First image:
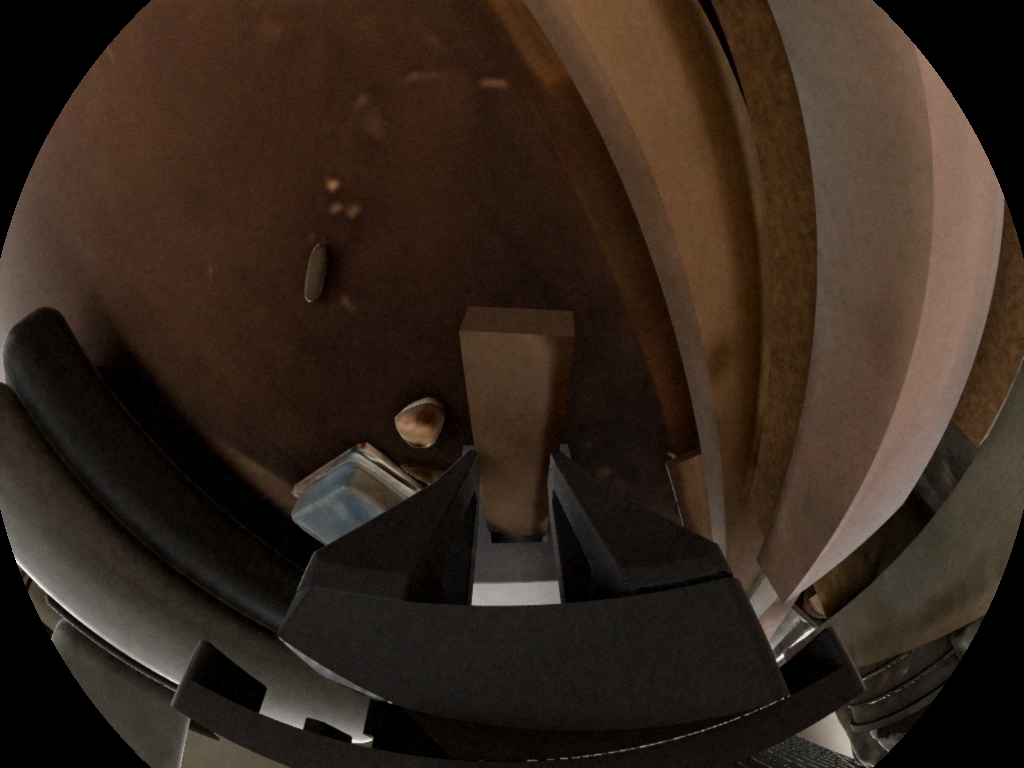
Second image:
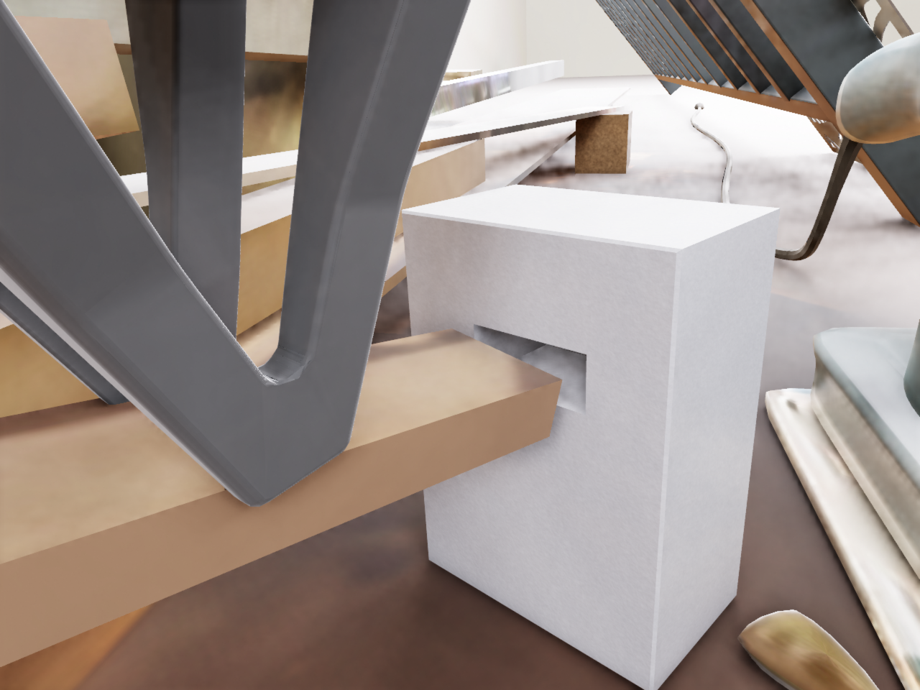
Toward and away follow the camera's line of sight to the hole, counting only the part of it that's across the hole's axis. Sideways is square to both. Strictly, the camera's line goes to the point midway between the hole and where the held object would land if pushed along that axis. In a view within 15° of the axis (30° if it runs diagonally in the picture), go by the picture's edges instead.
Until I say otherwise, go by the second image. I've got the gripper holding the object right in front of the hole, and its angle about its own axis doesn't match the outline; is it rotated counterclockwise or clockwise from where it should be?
It's rotated 8° clockwise from where it should be.

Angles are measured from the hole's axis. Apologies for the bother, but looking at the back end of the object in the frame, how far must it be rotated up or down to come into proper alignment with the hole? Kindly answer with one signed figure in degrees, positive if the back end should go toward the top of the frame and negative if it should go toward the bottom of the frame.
-6°

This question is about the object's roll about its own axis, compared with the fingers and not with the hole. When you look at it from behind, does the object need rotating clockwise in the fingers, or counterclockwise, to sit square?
counterclockwise

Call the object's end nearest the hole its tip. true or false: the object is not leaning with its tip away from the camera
false

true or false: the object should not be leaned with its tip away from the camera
true

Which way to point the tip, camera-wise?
Toward the camera.
